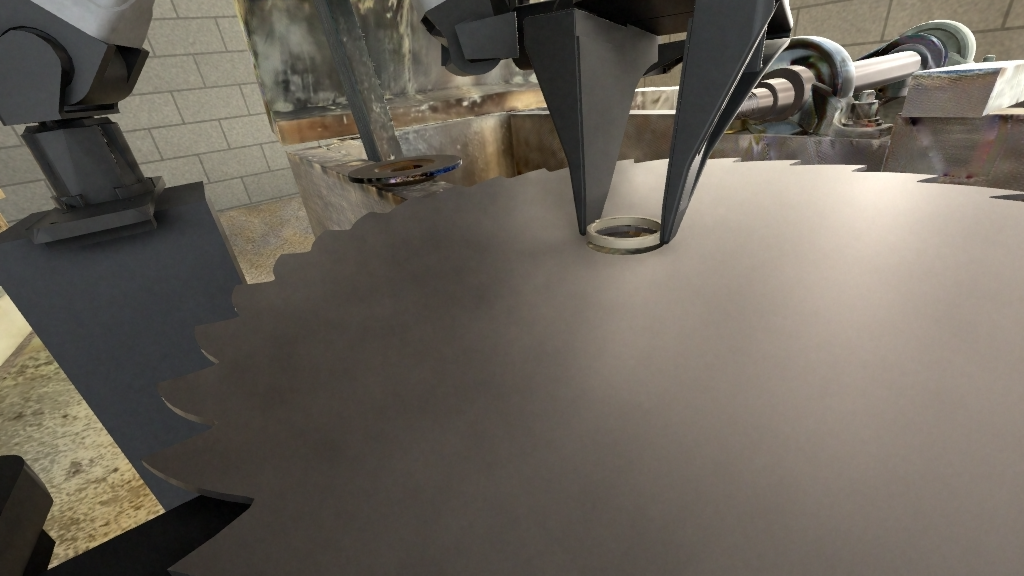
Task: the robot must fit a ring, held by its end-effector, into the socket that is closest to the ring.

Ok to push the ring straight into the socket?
Yes. It's lined up and straight, so push it straight in.

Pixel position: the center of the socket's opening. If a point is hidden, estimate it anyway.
(625, 239)

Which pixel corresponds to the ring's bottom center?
(625, 235)

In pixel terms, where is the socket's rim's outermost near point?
(624, 255)

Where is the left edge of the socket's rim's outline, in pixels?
(585, 240)

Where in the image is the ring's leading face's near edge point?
(625, 249)

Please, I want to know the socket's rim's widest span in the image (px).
81 px

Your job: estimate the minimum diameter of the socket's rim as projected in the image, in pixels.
29 px

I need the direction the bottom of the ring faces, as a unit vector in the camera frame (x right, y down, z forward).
[0.09, 0.90, 0.42]

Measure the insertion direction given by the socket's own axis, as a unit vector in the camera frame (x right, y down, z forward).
[0.11, 0.89, 0.45]

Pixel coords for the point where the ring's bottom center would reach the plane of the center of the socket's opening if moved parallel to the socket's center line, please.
(625, 239)

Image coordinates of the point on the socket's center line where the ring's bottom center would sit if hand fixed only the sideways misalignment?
(625, 235)
